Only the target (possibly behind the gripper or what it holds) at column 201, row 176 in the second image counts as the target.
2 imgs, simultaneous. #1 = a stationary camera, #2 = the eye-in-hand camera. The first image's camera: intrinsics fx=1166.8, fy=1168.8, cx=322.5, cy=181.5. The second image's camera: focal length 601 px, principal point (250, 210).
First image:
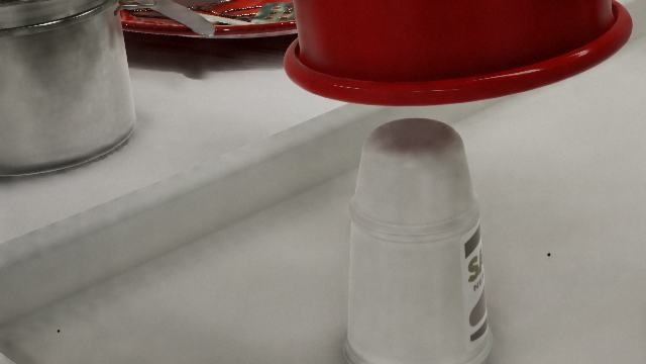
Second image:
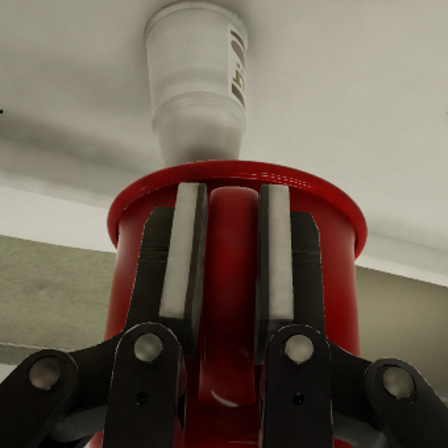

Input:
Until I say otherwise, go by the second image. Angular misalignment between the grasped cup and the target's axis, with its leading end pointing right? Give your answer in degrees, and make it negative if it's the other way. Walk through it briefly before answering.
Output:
Leading end at (237, 230)
50 mm back along its center line: (231, 367)
If it were straight, that would be at (245, 368)
The difference has a component of 14.6 px left
At about 3.14 px/mm, that's 14.6 / 3.14 = 4.6 mm
Its back end leans asin(4.6 / 50) = 5° that way, so its leading end points right
Answer: 5

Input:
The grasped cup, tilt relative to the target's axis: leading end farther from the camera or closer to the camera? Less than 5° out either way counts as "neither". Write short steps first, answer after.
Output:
Leading end at (237, 230)
50 mm back along its center line: (231, 367)
If it were straight, that would be at (245, 368)
The difference has a component of 1.0 px closer to the camera
At about 0.85 px/mm, that's 1.0 / 0.85 = 1.2 mm
Its back end leans asin(1.2 / 50) = 1° that way, so its leading end points farther from the camera
Answer: neither
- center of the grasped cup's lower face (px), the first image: (455, 49)
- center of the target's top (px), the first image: (412, 130)
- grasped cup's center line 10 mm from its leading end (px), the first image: (451, 13)
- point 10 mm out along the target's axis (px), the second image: (202, 198)
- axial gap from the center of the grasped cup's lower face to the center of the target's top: 24.1 mm
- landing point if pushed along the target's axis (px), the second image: (233, 174)
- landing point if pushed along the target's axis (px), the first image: (456, 132)

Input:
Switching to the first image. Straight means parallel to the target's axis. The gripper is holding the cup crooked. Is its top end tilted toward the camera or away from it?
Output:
away

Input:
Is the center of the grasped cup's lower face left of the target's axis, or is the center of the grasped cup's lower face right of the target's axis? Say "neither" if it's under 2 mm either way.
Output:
right

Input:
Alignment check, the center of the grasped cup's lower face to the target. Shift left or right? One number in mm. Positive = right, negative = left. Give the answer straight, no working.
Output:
-12.1
